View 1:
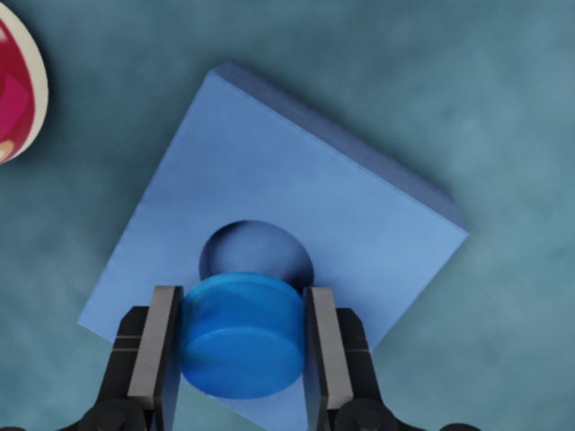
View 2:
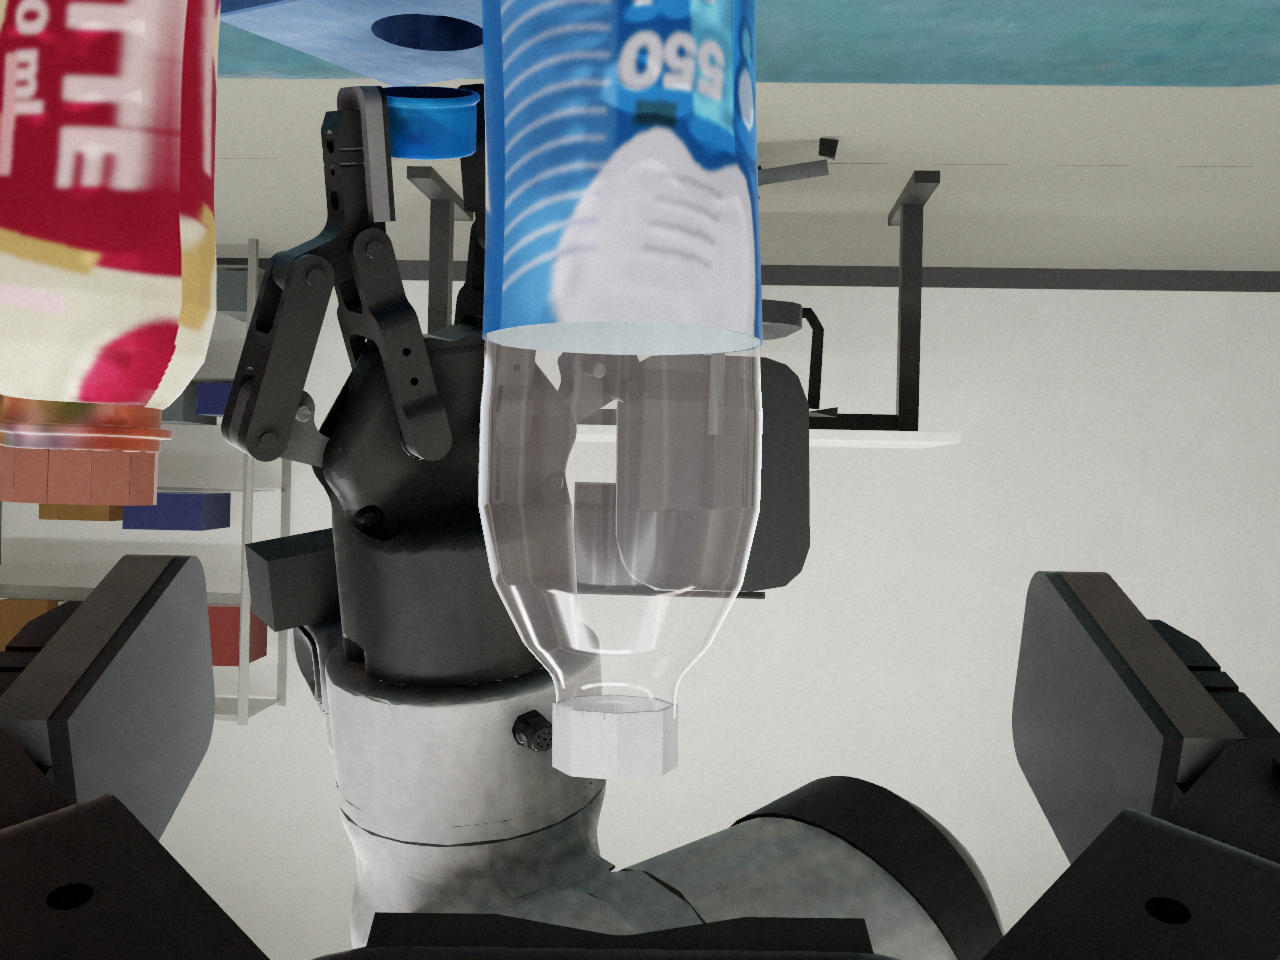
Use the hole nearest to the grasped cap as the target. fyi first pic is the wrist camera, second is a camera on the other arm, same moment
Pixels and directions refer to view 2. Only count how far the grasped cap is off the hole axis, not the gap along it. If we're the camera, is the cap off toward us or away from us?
away from us

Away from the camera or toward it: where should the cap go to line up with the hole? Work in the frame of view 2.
Toward it

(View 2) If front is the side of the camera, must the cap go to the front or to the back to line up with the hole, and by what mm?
To the front, 2 mm.

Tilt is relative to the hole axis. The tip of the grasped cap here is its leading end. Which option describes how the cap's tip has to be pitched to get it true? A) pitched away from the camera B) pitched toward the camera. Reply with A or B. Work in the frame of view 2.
A

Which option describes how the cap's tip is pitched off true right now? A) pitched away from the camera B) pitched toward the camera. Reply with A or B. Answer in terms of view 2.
B

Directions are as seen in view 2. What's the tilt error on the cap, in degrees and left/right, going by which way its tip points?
2.2° left

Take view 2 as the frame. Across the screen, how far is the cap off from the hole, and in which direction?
1 mm to the left
